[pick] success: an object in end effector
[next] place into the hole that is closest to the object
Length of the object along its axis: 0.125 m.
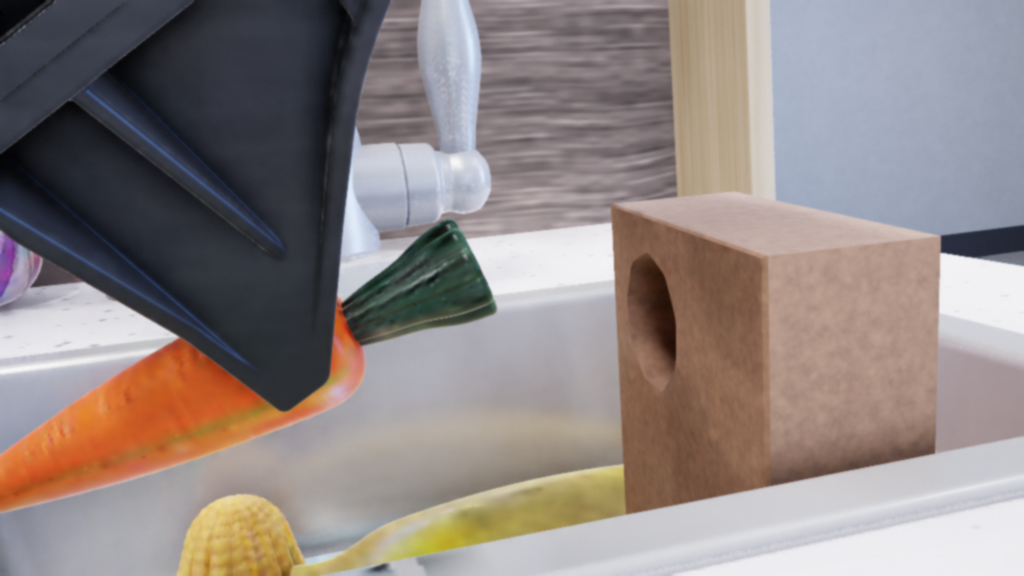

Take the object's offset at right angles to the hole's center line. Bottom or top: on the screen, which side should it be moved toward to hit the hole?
bottom
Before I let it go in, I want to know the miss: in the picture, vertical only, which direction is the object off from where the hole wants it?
Up
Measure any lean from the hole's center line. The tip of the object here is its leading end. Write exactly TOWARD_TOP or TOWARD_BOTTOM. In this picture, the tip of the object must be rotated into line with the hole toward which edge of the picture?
TOWARD_BOTTOM
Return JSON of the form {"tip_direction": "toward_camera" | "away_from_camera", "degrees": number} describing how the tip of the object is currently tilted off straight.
{"tip_direction": "toward_camera", "degrees": 10}
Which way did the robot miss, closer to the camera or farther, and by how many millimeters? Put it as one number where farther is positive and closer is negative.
+10 mm
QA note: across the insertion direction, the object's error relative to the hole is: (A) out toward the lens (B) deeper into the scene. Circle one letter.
B
